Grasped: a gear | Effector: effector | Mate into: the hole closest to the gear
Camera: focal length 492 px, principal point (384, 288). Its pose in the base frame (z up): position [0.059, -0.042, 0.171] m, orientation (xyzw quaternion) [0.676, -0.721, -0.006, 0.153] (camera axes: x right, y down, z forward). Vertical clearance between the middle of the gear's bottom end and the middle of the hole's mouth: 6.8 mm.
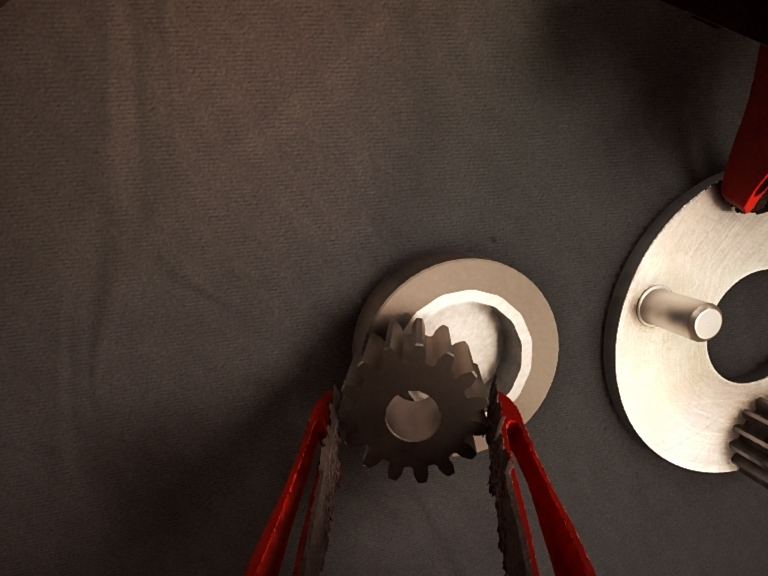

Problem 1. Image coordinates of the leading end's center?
(414, 379)
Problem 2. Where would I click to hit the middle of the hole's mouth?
(464, 362)
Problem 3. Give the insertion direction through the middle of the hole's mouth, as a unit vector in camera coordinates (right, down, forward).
[-0.21, -0.22, 0.95]
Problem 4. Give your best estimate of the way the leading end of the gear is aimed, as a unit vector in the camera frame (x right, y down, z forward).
[0.07, -0.22, 0.97]
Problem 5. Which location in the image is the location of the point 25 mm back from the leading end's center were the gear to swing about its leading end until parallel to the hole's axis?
(438, 414)
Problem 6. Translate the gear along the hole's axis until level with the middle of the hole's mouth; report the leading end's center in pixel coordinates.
(408, 371)
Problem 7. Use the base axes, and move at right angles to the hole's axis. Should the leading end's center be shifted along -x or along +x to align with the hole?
+x
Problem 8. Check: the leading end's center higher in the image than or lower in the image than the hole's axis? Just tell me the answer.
lower
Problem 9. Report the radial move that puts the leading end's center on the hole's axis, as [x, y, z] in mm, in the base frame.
[0.9, -20.1, 0.0]
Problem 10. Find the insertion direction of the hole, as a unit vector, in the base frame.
[0.00, 0.00, -1.00]
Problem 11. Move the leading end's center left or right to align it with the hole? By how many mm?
right, 20.1 mm
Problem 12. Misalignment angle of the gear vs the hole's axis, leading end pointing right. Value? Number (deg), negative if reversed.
16
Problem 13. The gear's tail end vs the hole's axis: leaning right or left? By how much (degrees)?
left, 16°
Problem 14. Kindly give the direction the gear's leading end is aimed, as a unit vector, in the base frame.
[-0.01, -0.28, -0.96]
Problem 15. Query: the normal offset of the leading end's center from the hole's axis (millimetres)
20.2 mm
